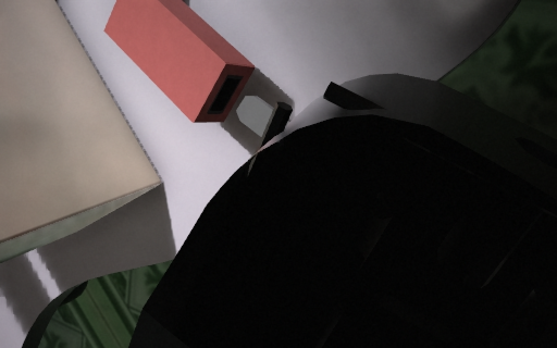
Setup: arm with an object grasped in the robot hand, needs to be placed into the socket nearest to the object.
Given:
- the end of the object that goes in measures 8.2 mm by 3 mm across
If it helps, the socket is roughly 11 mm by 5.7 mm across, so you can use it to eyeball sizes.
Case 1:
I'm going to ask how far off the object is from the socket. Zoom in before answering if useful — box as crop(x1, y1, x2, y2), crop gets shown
crop(180, 30, 290, 140)
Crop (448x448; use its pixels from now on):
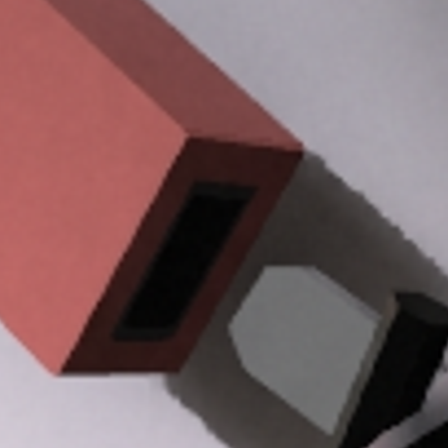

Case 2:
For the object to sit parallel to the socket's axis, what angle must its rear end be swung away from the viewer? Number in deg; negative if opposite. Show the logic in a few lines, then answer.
Leading end at (251, 297)
10 mm back along its center line: (360, 379)
If it were straight, that would be at (347, 389)
The difference has a component of 4.6 px away from the viewer
At about 6.8 px/mm, that's 4.6 / 6.8 = 0.7 mm
Its rear end leans asin(0.7 / 10) = 4° that way, so its leading end points toward the viewer
So: -4

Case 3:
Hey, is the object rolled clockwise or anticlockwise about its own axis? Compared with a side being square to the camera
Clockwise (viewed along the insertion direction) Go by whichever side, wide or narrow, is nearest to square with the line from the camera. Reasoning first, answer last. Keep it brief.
Across its leading end, its midline runs from (229, 338) to (274, 255)
Square to the camera, that would run from (223, 336) to (280, 257)
So it's rolled about 18° anticlockwise
So: anticlockwise

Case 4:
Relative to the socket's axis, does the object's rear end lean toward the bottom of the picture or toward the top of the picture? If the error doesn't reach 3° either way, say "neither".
up
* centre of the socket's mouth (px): (182, 263)
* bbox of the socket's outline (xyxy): [119, 194, 245, 328]
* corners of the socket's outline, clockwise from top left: (192, 194), (245, 199), (173, 328), (119, 327)
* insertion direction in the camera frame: [-0.66, -0.65, 0.37]
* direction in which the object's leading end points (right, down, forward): [-0.75, -0.59, 0.31]
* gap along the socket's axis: 5.9 mm
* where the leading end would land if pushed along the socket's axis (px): (197, 245)
